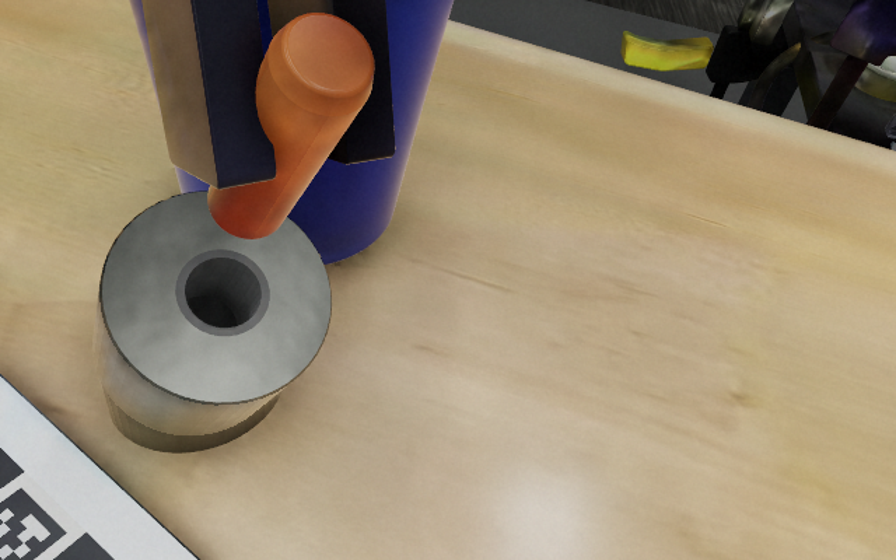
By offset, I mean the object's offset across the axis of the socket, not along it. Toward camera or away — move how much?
3.3 mm toward the camera.

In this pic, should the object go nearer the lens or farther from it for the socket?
Nearer

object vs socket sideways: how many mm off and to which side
3.6 mm, left
